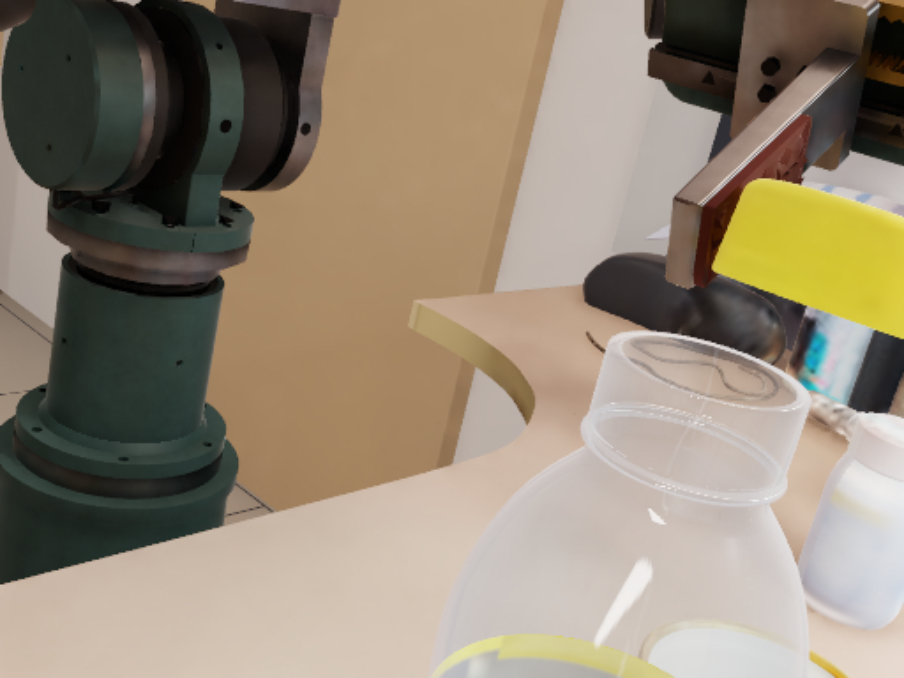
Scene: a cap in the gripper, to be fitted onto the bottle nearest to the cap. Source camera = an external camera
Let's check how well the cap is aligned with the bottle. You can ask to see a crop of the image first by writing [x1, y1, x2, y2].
[454, 90, 904, 540]
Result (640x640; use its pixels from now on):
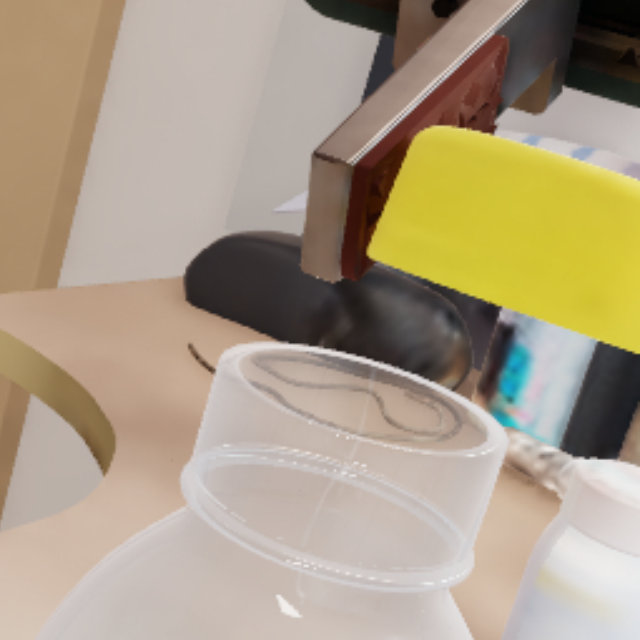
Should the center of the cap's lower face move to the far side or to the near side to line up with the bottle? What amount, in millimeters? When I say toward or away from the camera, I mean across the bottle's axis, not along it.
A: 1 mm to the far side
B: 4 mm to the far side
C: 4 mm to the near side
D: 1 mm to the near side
B
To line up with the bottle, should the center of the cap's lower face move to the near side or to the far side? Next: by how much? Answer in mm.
4 mm to the far side
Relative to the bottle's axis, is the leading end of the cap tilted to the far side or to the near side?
near side
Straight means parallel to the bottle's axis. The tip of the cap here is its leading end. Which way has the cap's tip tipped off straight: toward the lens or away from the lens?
Toward the lens, by 11°.
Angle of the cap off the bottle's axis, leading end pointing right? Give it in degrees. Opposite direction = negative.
-3
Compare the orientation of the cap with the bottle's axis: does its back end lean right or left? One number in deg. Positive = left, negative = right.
-3
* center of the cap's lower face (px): (529,313)
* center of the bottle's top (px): (362,397)
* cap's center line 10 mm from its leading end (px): (561,233)
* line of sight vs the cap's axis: 89 degrees
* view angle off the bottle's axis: 74 degrees
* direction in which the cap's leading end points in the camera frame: [-0.33, 0.93, 0.15]
